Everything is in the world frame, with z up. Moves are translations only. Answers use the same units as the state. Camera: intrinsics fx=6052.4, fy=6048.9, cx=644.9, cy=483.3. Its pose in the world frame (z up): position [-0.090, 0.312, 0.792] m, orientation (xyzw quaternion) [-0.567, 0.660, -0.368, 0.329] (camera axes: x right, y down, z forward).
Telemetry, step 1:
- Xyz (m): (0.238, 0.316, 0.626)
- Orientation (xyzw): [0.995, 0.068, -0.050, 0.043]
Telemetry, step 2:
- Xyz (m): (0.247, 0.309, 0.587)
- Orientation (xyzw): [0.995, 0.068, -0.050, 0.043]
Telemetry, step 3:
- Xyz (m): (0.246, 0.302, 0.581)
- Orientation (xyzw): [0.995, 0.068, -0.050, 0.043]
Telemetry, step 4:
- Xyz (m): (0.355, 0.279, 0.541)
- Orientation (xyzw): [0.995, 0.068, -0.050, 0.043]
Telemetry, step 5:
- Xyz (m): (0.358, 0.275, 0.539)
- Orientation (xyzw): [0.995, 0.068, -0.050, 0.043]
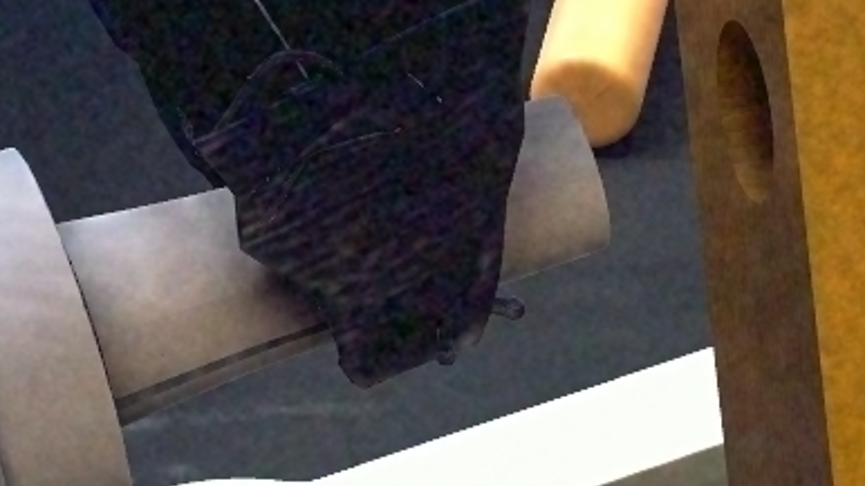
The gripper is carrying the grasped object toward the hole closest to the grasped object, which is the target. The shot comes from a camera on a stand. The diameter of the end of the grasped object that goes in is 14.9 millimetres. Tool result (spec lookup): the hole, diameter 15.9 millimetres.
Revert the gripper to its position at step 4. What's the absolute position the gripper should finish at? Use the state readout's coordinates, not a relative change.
(0.355, 0.279, 0.541)
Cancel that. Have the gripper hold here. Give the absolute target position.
(0.358, 0.275, 0.539)
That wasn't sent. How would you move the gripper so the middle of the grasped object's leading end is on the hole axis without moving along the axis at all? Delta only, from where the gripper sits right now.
(0.003, 0.000, 0.002)
